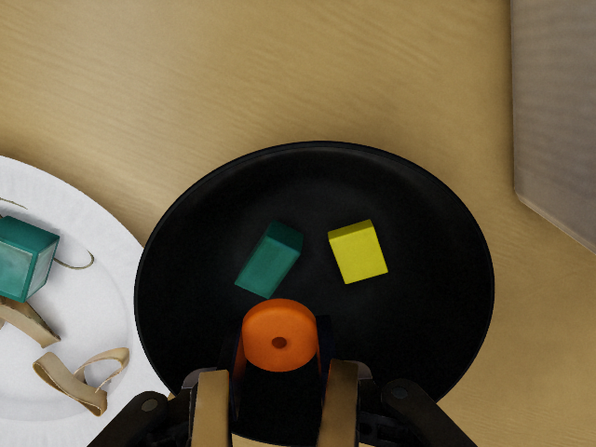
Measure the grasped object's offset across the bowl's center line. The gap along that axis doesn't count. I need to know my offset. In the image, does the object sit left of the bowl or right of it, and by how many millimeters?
Left of it, 17.6 mm

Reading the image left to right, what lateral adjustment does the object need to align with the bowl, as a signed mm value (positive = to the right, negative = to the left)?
+17.6 mm
